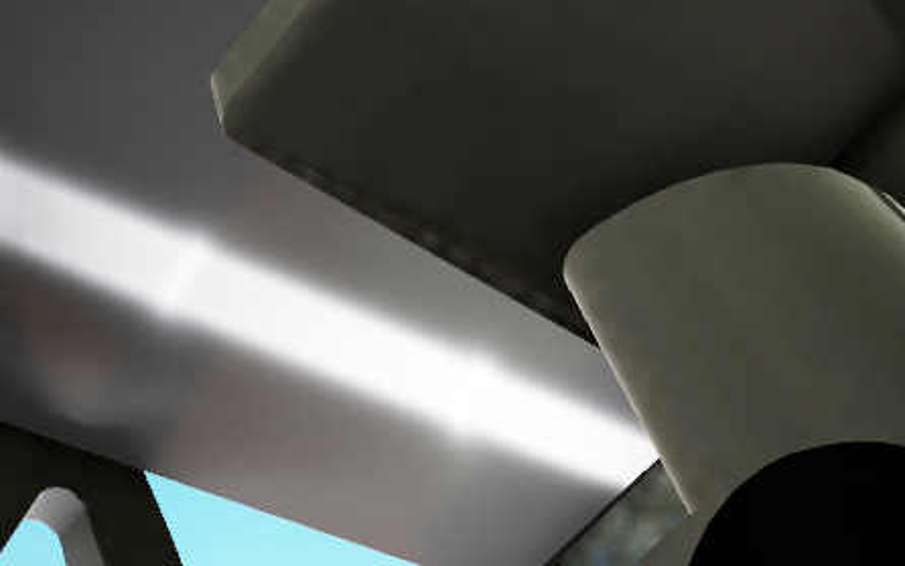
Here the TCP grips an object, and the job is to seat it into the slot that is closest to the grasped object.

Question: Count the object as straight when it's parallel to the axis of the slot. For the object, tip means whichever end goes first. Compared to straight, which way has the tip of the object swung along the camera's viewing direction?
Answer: Away from the camera
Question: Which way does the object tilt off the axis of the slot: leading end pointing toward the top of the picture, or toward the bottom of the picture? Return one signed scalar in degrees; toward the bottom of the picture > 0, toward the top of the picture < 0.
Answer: -2
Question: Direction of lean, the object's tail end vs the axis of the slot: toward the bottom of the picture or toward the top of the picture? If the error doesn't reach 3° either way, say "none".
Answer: none
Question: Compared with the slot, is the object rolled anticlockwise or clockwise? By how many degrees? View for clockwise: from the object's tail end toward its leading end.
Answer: clockwise, 1°
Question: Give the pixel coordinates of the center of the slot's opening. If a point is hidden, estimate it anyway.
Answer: (656, 436)
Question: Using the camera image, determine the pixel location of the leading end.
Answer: (655, 436)
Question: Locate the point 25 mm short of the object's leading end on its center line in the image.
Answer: (537, 375)
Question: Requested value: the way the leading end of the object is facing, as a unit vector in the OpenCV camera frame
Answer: [0.70, 0.43, 0.56]
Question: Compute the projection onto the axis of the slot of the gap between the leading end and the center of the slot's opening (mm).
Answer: 0.3 mm
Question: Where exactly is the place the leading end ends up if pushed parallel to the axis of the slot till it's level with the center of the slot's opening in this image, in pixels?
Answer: (657, 437)
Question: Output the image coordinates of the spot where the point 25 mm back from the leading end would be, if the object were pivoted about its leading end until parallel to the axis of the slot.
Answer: (533, 367)
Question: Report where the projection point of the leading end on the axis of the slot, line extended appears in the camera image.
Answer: (655, 435)
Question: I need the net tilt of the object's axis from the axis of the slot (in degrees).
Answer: 4°
